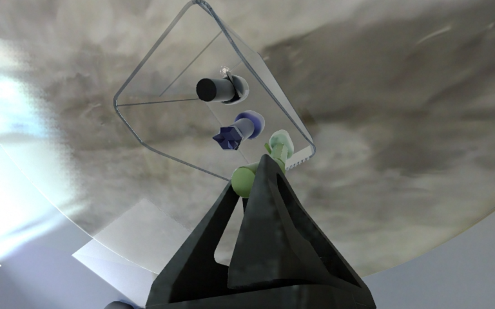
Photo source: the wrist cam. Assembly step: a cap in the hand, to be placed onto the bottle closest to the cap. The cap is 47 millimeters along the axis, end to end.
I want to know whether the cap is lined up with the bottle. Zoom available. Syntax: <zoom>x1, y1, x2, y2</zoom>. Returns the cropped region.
<zoom>200, 140, 300, 240</zoom>
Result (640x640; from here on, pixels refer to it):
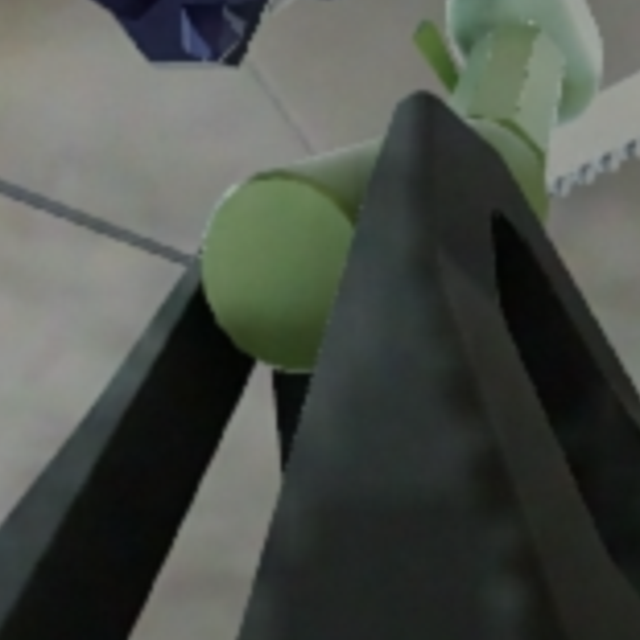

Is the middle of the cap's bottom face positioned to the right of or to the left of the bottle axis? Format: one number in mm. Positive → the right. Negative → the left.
-1.0

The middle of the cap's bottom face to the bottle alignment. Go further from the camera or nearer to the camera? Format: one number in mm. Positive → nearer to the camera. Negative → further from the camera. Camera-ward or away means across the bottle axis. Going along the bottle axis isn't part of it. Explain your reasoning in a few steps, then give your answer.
Leading end at (469, 198), bottle at (486, 170)
Gap along the axis ≈ 7.0 mm
Pushed straight on, it lands at (476, 176)
Its miss has a component of 8.6 px further from the camera
Scale that way ≈ 6.93 px/mm
Offset = 8.6 / 6.93 = 1.2 mm
=> +1.2

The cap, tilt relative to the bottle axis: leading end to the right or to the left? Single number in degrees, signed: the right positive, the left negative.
+17

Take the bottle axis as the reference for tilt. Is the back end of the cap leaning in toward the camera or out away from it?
toward

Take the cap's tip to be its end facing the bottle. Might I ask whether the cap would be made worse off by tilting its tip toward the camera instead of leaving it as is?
No

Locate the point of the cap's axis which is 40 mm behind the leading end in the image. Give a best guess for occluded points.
(318, 259)

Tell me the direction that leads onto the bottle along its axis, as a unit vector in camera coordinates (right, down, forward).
[0.26, -0.33, 0.91]

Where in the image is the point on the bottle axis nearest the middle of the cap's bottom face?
(479, 192)
